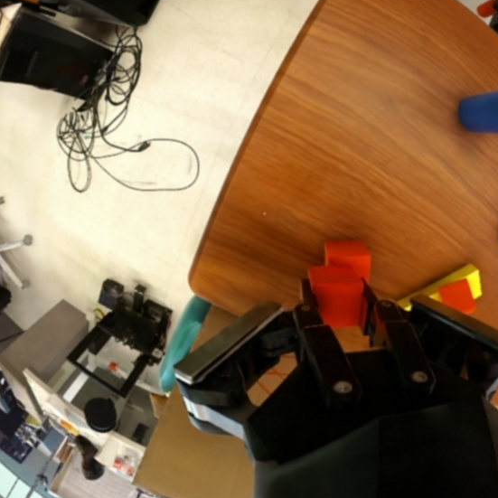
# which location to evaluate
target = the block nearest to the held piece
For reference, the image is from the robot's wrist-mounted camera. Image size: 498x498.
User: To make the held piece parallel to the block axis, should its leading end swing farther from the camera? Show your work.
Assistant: Leading end at (330,285)
30 mm back along its center line: (337,306)
If it were straight, that would be at (334,311)
The difference has a component of 3.2 px closer to the camera
At about 1.4 px/mm, that's 3.2 / 1.4 = 2.3 mm
Its tail end leans asin(2.3 / 30) = 4° that way, so its leading end points farther from the camera
=> no
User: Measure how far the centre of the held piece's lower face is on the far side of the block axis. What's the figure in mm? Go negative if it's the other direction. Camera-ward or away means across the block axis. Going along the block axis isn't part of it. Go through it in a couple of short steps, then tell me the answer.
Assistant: Leading end at (330,285), block at (349,276)
Gap along the axis ≈ 3.0 mm
Pushed straight on, it lands at (329,283)
Its miss has a component of 1.7 px farther from the camera
Scale that way ≈ 1.27 px/mm
Offset = 1.7 / 1.27 = 1.3 mm
=> 1.3
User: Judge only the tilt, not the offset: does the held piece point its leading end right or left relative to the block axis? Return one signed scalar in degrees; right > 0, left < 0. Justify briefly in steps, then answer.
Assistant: Leading end at (330,285)
30 mm back along its center line: (337,306)
If it were straight, that would be at (334,311)
The difference has a component of 4.4 px right
At about 1.74 px/mm, that's 4.4 / 1.74 = 2.5 mm
Its tail end leans asin(2.5 / 30) = 5° that way, so its leading end points left
=> -5
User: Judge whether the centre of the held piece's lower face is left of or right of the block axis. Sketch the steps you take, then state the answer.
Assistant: Leading end at (330,285), block at (349,276)
Gap along the axis ≈ 3.0 mm
Pushed straight on, it lands at (329,283)
Its miss has a component of 20.6 px left
Scale that way ≈ 1.46 px/mm
Offset = 20.6 / 1.46 = 14.1 mm
=> left
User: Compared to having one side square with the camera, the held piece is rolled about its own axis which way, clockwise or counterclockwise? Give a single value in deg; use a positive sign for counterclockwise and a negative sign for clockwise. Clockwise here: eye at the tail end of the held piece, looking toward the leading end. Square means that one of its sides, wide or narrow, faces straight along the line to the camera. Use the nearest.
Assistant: -19
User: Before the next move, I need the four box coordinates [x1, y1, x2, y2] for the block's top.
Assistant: [327, 255, 371, 295]
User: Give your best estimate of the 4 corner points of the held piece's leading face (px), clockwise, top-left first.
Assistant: (308,266), (352,264), (350,302), (308,305)
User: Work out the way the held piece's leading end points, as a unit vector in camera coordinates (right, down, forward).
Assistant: [0.04, -0.30, 0.95]
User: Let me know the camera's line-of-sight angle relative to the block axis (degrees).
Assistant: 30°
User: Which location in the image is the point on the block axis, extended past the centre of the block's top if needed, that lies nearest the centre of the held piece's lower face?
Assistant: (349,278)
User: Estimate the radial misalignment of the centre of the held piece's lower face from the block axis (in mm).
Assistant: 14.2 mm
